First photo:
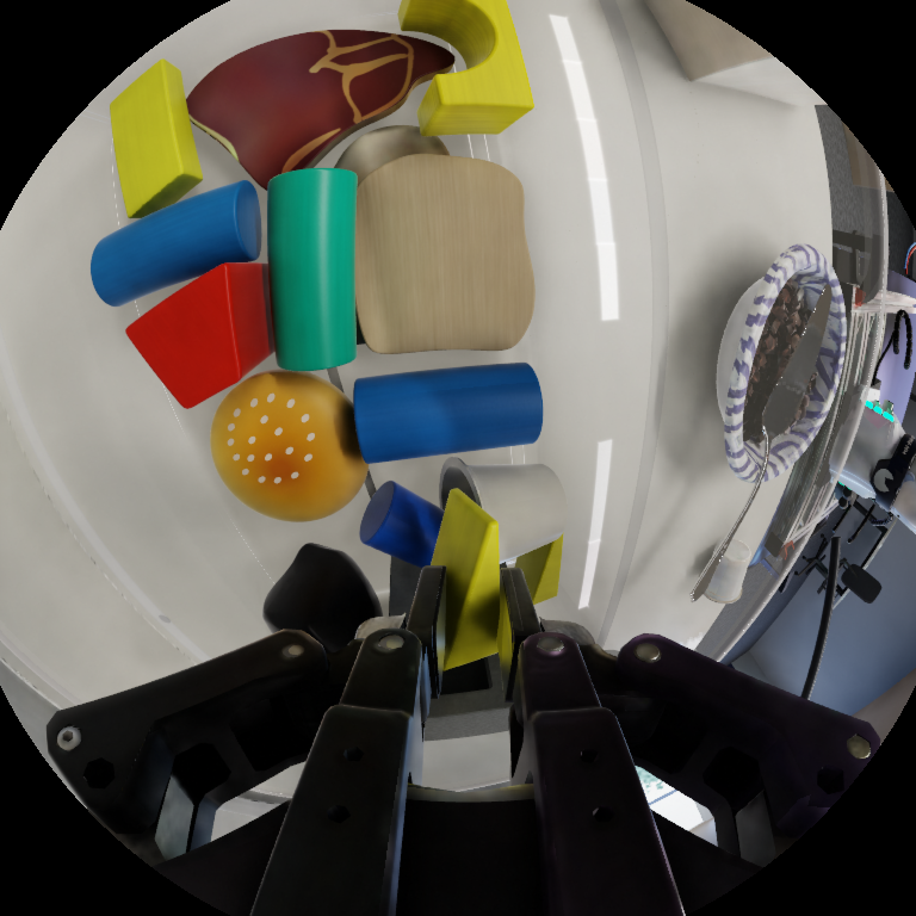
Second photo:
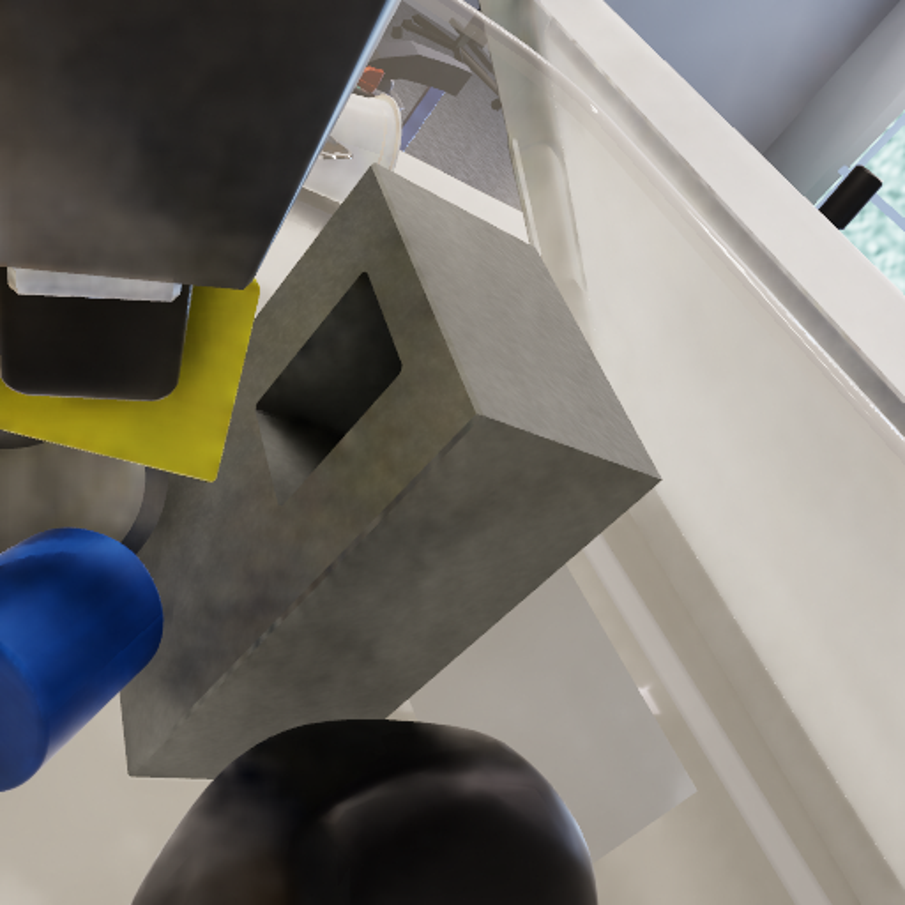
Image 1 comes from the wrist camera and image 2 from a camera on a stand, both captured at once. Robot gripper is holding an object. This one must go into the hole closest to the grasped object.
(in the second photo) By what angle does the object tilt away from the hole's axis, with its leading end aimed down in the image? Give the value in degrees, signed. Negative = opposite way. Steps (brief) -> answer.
Leading end at (224, 355)
10 mm back along its center line: (150, 347)
If it were straight, that would be at (157, 333)
The difference has a component of 15.8 px down in the image
At about 7.53 px/mm, that's 15.8 / 7.53 = 2.1 mm
Its back end leans asin(2.1 / 10) = 12° that way, so its leading end points up in the image
So: -12
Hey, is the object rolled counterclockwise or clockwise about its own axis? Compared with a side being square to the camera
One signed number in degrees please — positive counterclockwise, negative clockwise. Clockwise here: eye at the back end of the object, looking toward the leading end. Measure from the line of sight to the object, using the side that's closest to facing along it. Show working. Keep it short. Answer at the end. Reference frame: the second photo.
Across its leading end, its midline runs from (203, 447) to (246, 254)
Square to the camera, that would run from (213, 463) to (234, 245)
So it's rolled about 26° clockwise
So: -26
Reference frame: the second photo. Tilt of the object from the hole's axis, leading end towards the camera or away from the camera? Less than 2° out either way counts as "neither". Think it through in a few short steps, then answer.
If it were straight, the object would be seen about 64° from end-on
It's seen about 75° from end-on
Its back end leans 75 - 64 = 11° away from the camera, so its leading end points towards the camera
So: towards
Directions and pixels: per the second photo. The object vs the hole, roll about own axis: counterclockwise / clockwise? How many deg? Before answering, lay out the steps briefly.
Across its leading end, its midline runs from (203, 447) to (246, 254)
Matched to the hole, that would run from (199, 430) to (252, 270)
So it's rolled about 16° counterclockwise
So: counterclockwise, 16°
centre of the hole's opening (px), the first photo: (457, 655)
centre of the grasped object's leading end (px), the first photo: (455, 634)
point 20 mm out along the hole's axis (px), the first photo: (452, 629)
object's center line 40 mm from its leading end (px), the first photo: (442, 532)
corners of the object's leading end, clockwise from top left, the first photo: (416, 616), (466, 602), (501, 652), (442, 672)
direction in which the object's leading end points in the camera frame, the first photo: [0.09, 0.96, 0.26]
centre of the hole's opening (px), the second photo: (322, 389)
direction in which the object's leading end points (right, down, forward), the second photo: [0.88, 0.07, 0.47]
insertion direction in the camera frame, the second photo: [0.73, 0.23, 0.64]
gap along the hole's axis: 16.3 mm
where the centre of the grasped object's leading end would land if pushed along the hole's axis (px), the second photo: (320, 387)
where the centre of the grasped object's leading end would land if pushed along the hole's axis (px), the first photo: (459, 654)
